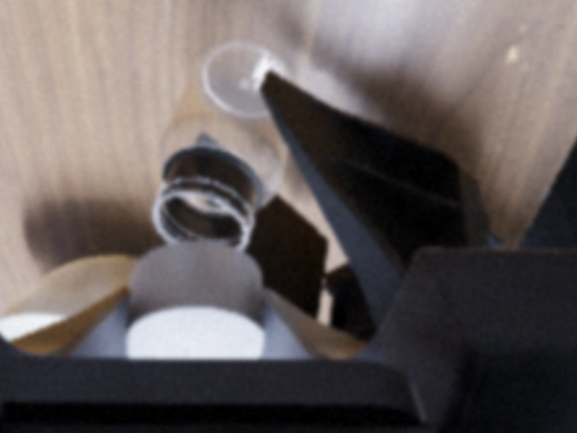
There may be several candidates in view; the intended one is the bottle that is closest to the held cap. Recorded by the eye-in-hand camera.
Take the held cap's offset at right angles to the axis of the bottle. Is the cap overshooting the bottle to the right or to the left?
right
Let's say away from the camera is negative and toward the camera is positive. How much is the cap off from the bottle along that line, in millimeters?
+7.7 mm
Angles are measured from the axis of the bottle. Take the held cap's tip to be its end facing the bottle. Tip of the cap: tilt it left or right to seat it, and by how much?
Right by 15°
